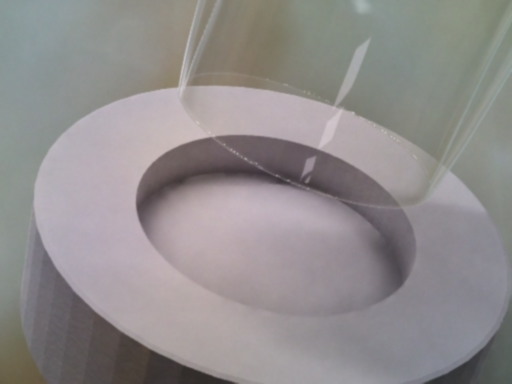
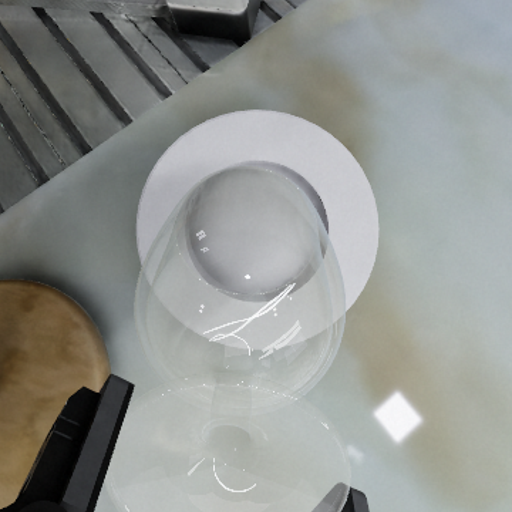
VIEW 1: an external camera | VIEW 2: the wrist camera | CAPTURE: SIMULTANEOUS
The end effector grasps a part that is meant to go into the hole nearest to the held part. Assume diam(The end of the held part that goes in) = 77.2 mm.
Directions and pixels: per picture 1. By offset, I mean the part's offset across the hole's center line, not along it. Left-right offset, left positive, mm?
-1.7 mm
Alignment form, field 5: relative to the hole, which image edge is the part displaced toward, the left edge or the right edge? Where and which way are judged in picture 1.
Right edge
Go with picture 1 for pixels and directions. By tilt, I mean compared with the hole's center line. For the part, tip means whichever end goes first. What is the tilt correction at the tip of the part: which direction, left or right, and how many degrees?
Right, 8°
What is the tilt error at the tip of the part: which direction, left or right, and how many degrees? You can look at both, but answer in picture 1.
Left, 8°
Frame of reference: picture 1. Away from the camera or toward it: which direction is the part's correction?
Away from the camera.
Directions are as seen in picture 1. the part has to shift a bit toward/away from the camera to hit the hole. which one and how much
away, 8.0 mm
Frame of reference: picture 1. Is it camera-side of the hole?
Yes.
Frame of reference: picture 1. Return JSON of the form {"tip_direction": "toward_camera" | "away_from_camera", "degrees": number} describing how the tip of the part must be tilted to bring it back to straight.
{"tip_direction": "away_from_camera", "degrees": 13}
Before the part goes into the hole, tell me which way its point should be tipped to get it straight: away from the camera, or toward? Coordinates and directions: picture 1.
Away
